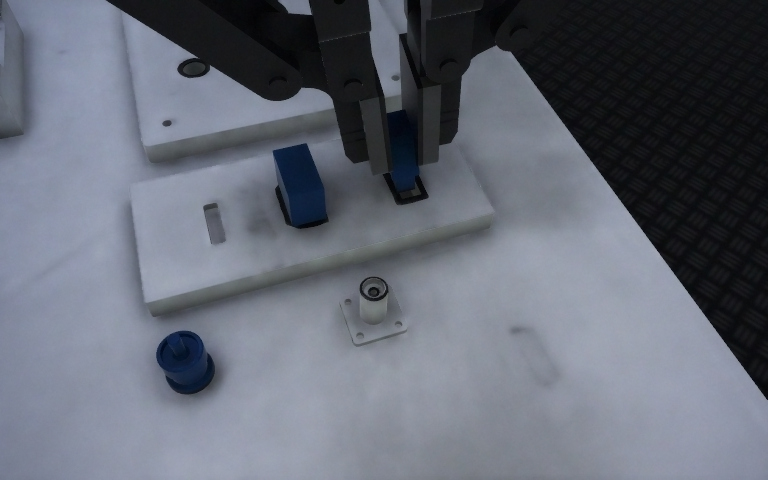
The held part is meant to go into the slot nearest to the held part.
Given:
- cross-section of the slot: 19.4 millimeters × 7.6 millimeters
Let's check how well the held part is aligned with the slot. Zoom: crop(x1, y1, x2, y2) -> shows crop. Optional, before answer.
crop(320, 80, 490, 250)
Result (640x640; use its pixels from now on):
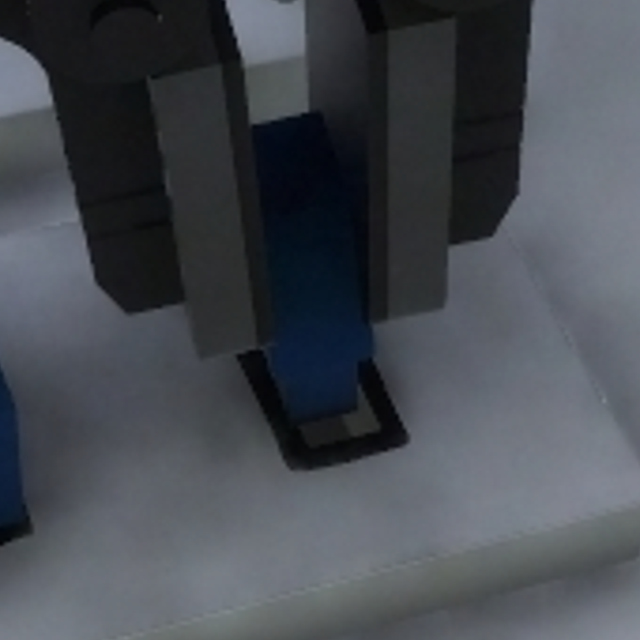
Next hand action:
Swing the held part's top 5 deg right and 9 deg away from the camera, pivoting on its leading end. Turn it 6 deg counterclockwise, as seen from its top. Move the held part 1 mm right and 1 mm toward the camera. Then guide it straight in.
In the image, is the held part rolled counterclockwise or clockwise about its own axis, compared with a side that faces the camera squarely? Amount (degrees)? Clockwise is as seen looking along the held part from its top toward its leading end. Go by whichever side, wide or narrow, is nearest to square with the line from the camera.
Counterclockwise, 11 deg
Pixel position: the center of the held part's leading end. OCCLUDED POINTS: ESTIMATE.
(300, 339)
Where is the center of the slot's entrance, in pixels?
(310, 363)
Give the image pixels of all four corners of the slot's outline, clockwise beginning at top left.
(238, 299), (312, 282), (385, 429), (307, 448)
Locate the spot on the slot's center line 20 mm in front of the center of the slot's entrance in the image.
(323, 206)
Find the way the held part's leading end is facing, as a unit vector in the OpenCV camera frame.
[0.07, 0.47, 0.88]
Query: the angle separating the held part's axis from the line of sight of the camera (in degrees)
34 deg
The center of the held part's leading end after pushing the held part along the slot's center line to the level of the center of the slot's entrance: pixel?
(298, 354)
